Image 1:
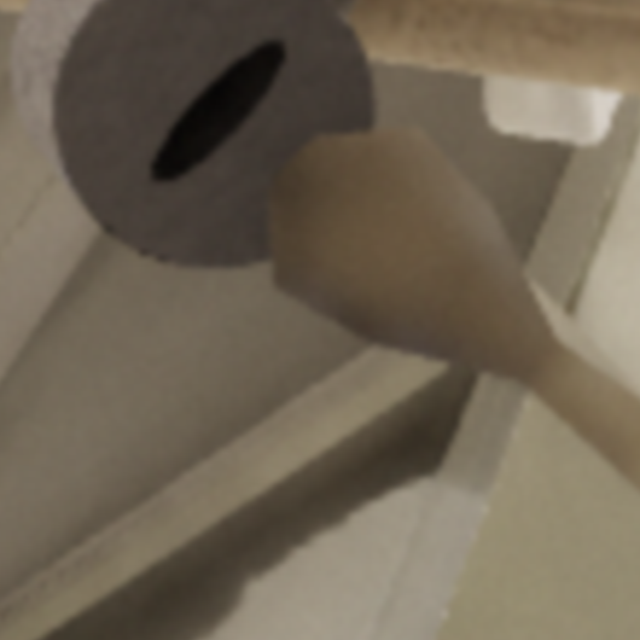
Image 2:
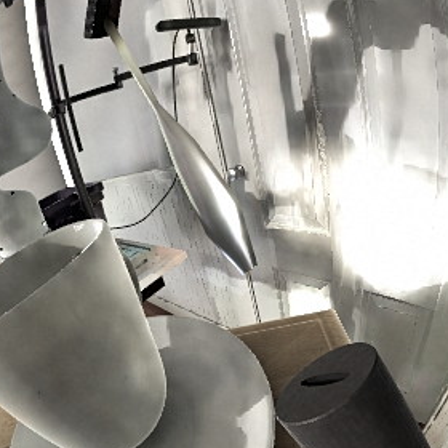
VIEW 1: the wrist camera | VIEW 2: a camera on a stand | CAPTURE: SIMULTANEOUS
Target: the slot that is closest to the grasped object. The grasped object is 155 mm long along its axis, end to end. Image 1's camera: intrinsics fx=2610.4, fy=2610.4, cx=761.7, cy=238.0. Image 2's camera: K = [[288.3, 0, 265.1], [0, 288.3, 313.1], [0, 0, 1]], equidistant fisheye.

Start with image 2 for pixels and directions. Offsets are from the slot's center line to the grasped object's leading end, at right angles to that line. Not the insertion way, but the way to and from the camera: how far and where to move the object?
1 mm closer to the camera

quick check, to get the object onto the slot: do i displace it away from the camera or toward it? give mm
toward the camera, 1 mm

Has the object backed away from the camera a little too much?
Yes

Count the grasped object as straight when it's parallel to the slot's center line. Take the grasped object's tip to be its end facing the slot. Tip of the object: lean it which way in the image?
Right

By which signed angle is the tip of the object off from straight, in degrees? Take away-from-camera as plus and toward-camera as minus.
-4°

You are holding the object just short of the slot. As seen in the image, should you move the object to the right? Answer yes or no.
No

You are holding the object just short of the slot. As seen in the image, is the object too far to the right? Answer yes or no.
Yes

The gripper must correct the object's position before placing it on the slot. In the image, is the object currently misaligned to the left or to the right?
To the right
